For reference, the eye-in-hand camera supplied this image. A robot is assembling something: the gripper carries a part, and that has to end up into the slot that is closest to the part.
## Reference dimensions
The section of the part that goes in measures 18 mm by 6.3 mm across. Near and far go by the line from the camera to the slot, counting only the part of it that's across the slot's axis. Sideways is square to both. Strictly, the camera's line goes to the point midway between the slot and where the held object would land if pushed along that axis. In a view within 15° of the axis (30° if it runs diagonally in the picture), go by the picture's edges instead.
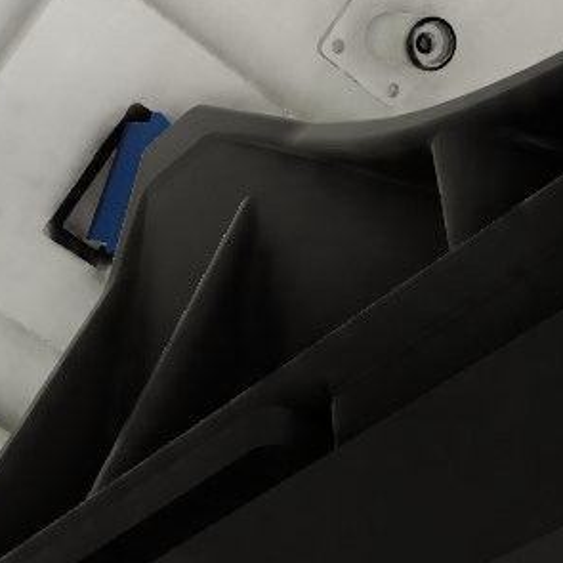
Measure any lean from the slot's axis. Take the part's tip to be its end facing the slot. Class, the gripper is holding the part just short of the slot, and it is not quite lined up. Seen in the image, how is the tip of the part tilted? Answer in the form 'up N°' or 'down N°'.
down 10°

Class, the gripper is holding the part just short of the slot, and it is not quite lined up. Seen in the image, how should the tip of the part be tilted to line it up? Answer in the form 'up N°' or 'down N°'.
up 10°

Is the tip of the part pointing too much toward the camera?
Yes

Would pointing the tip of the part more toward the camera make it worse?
Yes

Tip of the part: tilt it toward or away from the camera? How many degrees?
Away, 5°

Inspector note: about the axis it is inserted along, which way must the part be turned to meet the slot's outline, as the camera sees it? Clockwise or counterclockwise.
clockwise
